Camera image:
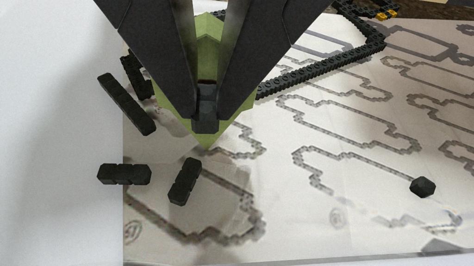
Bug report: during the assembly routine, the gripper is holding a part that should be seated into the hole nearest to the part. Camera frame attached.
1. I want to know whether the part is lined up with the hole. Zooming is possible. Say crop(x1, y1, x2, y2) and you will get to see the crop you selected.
crop(150, 10, 270, 130)
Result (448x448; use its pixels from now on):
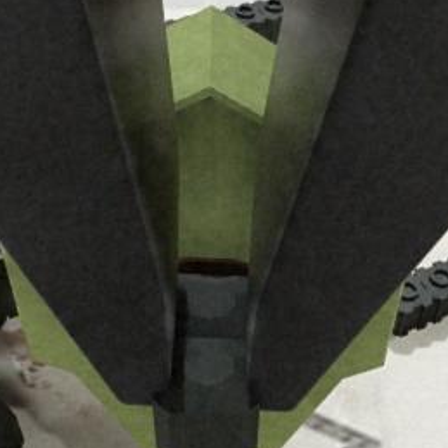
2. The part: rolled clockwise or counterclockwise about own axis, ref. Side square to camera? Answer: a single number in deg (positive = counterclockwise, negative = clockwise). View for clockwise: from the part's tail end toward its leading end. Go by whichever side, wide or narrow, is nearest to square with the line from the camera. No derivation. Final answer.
2
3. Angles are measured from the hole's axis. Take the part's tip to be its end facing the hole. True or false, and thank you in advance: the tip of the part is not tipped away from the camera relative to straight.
False
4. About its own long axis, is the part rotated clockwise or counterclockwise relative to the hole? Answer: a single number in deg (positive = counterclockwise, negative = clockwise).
0
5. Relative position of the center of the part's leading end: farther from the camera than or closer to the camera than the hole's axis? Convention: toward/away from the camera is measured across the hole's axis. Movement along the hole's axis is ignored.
Closer
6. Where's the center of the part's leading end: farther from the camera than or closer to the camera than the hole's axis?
Closer
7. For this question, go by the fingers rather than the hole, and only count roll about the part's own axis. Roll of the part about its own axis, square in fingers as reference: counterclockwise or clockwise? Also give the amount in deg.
2° counterclockwise
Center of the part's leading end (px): (211, 298)
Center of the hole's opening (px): (210, 292)
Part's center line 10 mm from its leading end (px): (208, 381)
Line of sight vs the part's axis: 44°
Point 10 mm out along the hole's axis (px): (209, 367)
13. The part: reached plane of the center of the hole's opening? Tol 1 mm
No
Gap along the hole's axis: 8 mm
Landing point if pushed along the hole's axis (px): (213, 237)
